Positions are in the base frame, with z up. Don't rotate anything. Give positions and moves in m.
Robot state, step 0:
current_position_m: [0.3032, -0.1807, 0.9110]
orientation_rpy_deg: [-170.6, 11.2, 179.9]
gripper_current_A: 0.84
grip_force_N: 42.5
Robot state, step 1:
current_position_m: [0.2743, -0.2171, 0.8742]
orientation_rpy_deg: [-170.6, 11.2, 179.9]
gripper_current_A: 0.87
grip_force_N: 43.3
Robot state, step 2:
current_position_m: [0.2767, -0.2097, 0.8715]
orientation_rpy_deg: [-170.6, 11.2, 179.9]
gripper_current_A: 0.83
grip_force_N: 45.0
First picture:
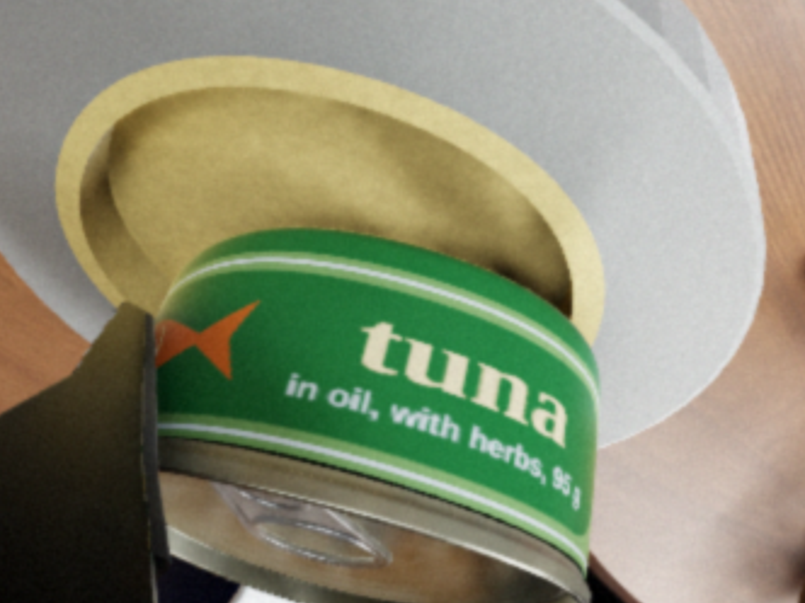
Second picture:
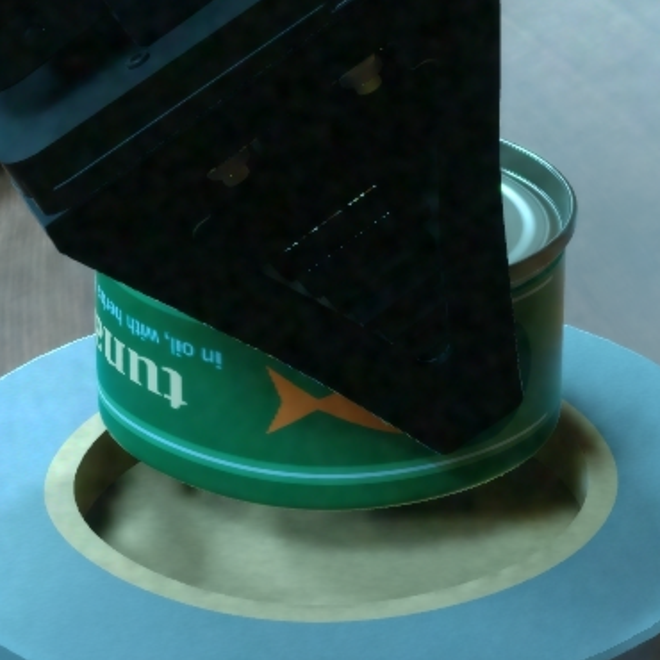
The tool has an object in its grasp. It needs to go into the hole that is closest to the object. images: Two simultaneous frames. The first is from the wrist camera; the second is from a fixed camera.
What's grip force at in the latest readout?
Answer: 45.0 N
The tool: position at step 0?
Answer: [0.3032, -0.1807, 0.9110]
